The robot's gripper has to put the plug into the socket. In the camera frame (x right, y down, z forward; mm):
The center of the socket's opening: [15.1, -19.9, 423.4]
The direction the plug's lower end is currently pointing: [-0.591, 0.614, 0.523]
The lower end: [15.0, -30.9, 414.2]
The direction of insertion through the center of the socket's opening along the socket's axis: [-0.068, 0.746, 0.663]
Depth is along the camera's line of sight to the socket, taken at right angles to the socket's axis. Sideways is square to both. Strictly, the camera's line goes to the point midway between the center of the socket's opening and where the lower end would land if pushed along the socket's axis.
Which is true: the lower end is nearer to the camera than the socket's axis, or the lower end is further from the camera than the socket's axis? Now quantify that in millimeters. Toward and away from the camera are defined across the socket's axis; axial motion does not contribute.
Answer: 0 mm
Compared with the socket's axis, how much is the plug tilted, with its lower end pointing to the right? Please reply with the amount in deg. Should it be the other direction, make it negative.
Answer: -32
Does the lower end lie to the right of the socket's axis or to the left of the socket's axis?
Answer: Left
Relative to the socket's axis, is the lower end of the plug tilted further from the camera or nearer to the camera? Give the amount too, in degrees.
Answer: Nearer, 5°
